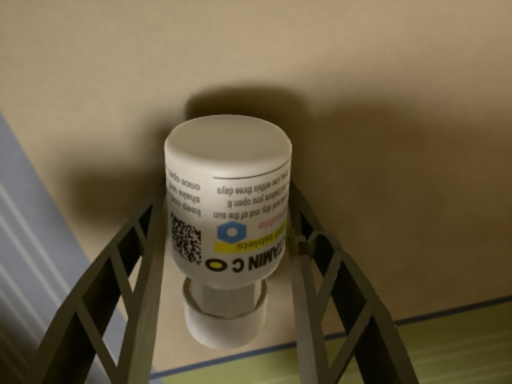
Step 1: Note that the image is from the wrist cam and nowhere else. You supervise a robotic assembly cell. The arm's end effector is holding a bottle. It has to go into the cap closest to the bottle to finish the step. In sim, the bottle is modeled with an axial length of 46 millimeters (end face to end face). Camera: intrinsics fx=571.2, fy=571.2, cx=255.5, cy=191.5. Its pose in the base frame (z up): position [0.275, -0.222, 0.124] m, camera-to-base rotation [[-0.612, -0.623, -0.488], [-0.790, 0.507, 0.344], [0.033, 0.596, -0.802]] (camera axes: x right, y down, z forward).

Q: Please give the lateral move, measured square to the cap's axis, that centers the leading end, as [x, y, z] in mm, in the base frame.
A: [0.2, 0.3, -5.0]
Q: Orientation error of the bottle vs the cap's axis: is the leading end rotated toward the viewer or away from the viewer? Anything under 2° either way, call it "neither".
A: toward
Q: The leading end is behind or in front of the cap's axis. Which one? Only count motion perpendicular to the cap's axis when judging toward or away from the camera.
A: in front
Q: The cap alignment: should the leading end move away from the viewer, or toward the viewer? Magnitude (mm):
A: away, 5 mm
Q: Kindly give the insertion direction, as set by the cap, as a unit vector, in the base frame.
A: [-0.77, 0.64, 0.01]
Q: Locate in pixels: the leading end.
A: [226, 294]
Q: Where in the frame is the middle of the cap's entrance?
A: [225, 286]
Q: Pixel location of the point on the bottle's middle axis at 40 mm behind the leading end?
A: [228, 158]
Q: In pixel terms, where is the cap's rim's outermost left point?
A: [189, 286]
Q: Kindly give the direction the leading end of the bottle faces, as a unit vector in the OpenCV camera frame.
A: [-0.03, 0.87, 0.50]
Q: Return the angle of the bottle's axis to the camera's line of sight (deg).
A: 50°
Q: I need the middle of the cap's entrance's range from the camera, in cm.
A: 15.7 cm
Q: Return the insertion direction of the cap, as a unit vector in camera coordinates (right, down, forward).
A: [-0.03, 0.81, 0.59]
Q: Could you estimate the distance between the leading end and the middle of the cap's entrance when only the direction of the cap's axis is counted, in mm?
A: 2 mm
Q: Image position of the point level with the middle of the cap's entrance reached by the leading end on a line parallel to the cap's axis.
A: [226, 299]
